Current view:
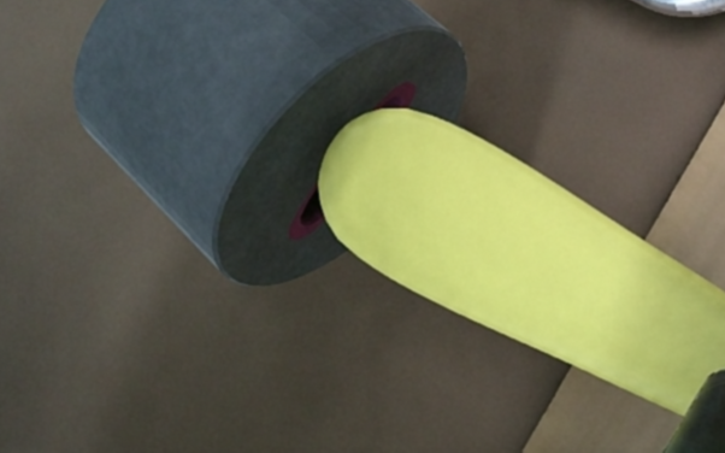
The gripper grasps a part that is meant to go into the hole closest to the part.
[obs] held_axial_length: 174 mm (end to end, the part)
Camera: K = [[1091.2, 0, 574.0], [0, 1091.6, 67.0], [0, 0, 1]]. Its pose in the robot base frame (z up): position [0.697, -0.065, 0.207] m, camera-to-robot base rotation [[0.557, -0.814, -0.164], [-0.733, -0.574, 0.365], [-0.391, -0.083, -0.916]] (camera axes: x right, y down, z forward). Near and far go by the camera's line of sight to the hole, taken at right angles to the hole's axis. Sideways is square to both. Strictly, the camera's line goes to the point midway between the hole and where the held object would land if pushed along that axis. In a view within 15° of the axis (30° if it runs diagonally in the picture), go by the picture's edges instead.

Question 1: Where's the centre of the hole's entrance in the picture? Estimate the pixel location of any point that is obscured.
x=352, y=161
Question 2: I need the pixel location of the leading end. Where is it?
x=329, y=149
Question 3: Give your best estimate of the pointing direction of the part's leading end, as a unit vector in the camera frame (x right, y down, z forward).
[-0.86, -0.43, 0.28]
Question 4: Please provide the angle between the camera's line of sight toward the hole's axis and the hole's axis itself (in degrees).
63
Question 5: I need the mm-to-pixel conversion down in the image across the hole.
6.4
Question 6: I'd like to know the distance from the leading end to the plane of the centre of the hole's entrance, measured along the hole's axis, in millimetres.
3.1
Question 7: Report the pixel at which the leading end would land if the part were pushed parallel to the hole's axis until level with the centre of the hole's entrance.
x=315, y=136
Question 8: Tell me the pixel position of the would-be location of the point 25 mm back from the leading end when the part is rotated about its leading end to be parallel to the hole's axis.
x=447, y=258
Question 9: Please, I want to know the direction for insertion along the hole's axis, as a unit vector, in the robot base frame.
[0.00, 1.00, 0.00]
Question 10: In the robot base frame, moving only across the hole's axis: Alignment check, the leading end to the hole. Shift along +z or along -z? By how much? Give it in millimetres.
13.5 mm -z
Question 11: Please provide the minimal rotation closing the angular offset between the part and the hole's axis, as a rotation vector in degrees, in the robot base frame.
[-7, 0, -10]
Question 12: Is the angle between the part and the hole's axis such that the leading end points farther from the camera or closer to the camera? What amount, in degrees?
3° closer
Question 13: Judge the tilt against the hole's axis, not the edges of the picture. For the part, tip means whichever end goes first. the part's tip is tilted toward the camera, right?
yes
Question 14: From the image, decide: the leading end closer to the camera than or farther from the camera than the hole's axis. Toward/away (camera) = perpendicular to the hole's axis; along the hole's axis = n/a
closer
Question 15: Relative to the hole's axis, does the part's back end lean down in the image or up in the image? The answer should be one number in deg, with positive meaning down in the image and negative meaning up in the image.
-12
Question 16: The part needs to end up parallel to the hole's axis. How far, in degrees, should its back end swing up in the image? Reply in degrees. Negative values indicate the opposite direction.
-12
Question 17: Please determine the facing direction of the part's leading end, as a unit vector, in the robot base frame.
[-0.18, 0.98, 0.12]
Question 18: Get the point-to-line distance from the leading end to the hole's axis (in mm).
14.2
